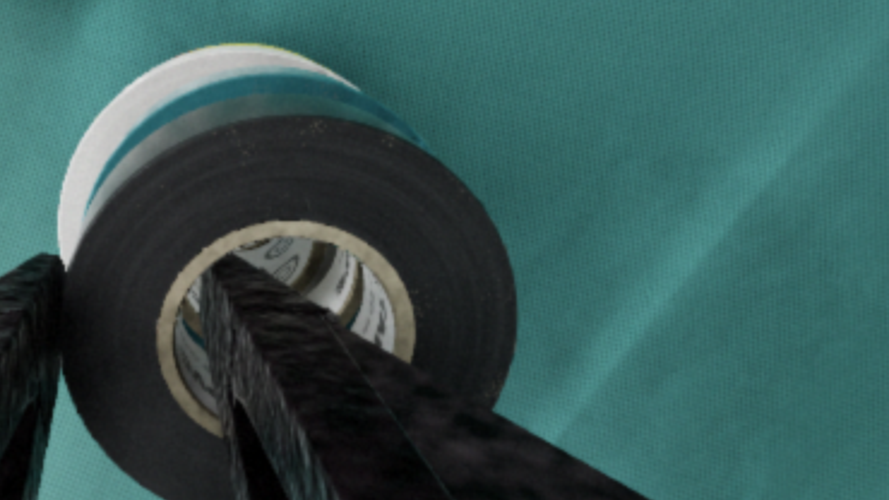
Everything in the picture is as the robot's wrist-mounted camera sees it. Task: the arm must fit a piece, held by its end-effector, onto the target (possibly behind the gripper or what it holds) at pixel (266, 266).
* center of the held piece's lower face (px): (268, 289)
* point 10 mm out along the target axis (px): (270, 285)
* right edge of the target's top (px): (466, 227)
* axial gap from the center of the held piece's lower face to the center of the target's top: 12 mm
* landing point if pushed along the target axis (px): (263, 267)
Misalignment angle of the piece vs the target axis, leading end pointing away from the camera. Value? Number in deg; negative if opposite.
-4
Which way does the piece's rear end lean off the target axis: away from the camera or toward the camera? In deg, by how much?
4 degrees away
